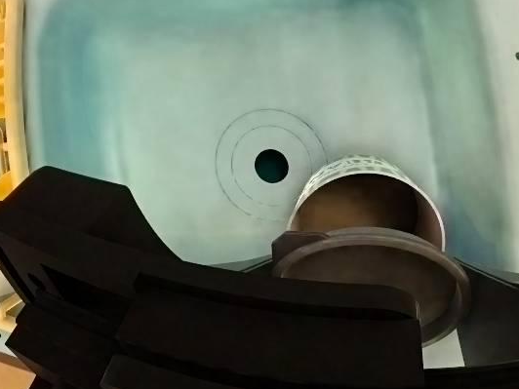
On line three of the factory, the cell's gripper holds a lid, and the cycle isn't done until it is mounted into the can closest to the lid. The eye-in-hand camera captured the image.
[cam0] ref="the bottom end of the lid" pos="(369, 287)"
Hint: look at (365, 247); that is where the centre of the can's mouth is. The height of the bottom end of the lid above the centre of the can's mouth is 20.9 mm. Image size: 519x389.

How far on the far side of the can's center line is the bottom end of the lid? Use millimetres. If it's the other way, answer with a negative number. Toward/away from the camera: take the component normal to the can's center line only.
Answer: 7
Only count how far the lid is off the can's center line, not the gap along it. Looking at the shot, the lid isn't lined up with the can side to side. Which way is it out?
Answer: Left
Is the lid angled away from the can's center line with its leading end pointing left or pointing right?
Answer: Right
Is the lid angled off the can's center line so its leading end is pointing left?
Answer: No
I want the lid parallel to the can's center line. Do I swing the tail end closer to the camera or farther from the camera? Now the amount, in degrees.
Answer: Closer, 23 degrees
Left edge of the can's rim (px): (288, 258)
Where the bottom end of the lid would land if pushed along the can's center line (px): (365, 265)
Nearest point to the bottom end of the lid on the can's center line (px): (370, 267)
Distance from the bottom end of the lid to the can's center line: 8 mm
